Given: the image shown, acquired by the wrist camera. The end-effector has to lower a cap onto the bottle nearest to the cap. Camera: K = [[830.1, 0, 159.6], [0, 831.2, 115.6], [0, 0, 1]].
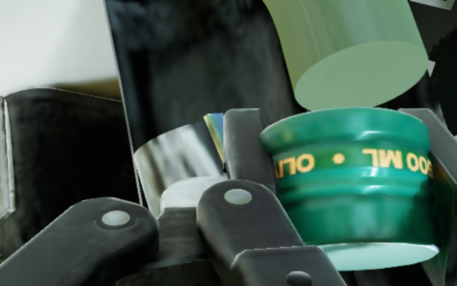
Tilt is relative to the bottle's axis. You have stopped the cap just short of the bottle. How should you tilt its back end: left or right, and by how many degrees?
Right, 11°
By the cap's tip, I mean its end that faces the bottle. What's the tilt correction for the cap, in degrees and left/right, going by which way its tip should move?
11° left
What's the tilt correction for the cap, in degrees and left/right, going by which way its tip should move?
11° left
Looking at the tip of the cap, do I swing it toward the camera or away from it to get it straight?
Away
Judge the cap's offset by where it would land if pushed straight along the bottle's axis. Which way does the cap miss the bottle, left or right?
left
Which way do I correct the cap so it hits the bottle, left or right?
right
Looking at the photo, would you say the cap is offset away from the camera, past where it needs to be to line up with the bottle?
Yes
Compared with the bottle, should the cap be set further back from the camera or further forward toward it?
Further forward
